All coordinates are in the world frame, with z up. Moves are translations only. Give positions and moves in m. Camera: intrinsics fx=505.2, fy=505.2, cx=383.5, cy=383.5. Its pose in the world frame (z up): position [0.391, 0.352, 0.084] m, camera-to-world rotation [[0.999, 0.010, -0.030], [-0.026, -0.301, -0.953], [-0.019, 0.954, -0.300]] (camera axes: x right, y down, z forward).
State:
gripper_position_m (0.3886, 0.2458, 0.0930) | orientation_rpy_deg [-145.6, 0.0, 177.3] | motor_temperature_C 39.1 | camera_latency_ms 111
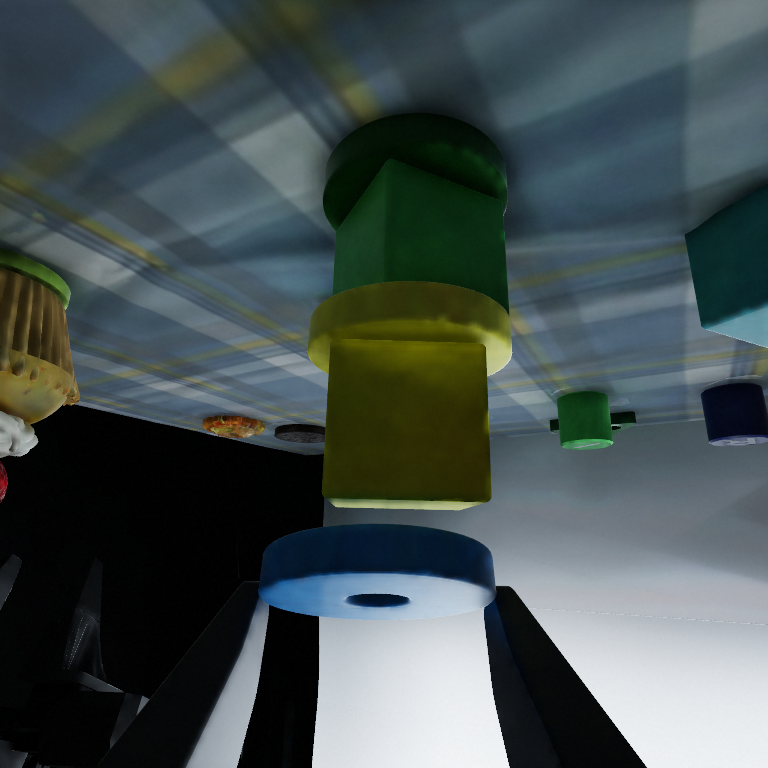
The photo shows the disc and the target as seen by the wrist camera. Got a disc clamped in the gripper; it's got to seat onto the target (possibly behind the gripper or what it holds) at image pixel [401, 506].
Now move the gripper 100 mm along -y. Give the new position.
(0.3886, 0.1458, 0.0930)
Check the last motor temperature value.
39.1 C
